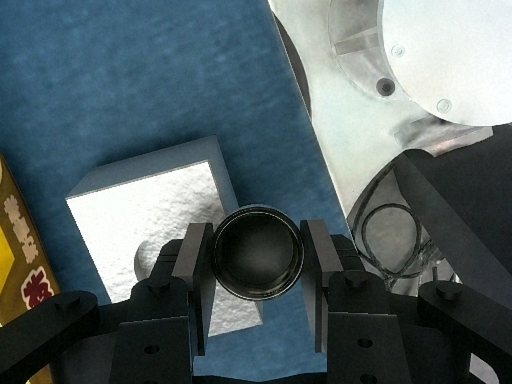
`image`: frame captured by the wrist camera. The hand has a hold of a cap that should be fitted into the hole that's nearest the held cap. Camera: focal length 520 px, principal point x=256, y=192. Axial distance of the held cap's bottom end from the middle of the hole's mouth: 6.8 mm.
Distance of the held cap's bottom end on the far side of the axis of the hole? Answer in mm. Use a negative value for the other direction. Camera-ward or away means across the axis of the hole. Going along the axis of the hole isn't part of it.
-15
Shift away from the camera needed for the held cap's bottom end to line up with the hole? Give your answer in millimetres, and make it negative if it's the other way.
+15
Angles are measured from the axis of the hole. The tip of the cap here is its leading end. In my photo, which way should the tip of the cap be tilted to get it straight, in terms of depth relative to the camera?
Toward the camera
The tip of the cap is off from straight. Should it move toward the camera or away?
toward
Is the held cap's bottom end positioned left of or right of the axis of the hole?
Right
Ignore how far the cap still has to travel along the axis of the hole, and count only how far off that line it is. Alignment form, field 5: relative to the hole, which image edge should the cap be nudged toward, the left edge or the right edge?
Left edge
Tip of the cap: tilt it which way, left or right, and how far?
3° to the left
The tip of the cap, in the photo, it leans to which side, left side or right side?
right
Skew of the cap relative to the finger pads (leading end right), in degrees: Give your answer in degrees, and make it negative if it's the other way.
0
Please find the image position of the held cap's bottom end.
x=257, y=246
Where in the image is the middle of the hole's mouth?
x=176, y=267
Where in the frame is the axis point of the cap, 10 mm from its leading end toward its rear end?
x=257, y=253
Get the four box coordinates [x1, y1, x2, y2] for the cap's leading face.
[213, 203, 301, 289]
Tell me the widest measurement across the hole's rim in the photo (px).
87
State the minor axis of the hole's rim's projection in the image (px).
75
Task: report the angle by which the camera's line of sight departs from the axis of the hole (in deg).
31
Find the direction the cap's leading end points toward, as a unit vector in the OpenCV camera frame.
[0.00, -0.09, 1.00]
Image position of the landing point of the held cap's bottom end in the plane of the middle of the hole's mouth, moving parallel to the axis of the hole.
x=257, y=236
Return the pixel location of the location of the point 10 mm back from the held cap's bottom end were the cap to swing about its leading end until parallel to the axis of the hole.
x=257, y=262
